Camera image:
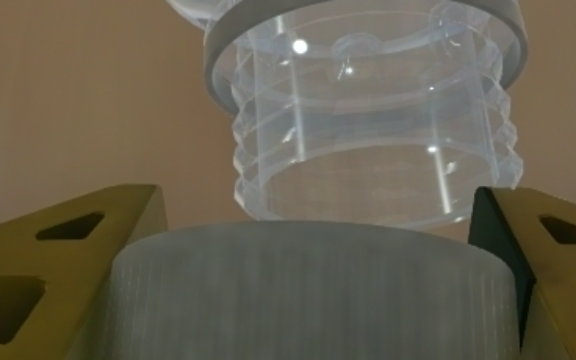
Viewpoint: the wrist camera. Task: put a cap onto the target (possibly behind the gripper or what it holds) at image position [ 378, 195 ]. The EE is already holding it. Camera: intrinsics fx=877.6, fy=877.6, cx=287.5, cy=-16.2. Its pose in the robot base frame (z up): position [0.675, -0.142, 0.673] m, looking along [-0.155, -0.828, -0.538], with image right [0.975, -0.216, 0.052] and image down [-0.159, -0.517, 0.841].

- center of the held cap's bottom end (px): [311, 278]
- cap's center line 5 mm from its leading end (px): [310, 338]
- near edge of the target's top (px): [379, 139]
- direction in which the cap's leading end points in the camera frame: [0.04, -0.85, 0.52]
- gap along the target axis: 9.0 mm
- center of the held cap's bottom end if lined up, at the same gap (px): [388, 288]
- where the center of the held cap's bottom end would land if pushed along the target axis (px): [305, 179]

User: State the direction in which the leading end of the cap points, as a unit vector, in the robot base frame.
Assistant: [0.09, 0.00, -1.00]

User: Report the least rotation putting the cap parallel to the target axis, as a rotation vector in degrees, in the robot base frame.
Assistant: [0, 5, 0]

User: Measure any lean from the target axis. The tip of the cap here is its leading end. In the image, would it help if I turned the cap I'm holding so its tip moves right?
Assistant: No

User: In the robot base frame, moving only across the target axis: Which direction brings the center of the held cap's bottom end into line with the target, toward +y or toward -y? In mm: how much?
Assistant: 6.9 mm -y

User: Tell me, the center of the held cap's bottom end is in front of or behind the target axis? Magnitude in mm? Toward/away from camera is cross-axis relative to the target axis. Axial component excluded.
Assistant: 6.0 mm in front

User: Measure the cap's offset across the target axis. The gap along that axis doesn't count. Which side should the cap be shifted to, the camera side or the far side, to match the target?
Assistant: The far side, 6.0 mm.
